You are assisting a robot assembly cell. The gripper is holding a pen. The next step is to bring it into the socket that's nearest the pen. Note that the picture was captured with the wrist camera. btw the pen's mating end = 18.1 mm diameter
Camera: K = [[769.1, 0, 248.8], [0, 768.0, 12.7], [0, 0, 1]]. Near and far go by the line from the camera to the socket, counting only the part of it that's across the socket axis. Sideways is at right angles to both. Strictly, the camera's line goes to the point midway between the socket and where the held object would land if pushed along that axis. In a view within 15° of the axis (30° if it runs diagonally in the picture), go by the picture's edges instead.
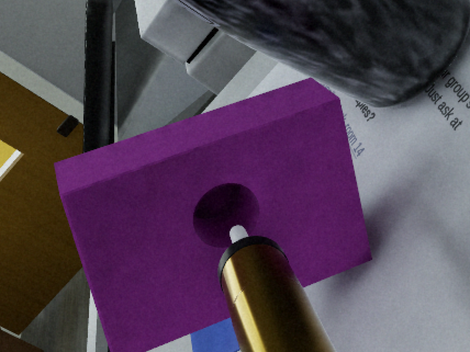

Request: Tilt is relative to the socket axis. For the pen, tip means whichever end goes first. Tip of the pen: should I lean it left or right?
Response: Left.

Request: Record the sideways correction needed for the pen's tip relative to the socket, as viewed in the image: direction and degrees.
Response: Left, 5°

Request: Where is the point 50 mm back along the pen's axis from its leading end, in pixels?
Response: (278, 332)

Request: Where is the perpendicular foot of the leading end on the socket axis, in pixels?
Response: (237, 232)

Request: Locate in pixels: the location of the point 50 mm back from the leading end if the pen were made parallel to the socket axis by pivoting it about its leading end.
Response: (299, 331)

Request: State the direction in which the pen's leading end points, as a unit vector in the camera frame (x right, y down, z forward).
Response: [-0.21, -0.19, 0.96]

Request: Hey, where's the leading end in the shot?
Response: (237, 232)

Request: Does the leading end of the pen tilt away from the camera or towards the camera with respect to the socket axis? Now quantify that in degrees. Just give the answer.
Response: Away, 4°

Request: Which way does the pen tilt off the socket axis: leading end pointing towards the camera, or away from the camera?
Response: Away

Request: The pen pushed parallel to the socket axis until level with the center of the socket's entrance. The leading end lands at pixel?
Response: (226, 215)

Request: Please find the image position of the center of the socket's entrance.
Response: (226, 215)

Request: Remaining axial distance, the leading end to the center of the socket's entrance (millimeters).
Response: 11.3 mm

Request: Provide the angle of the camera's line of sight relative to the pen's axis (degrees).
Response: 29°

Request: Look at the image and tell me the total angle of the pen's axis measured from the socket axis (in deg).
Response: 6°
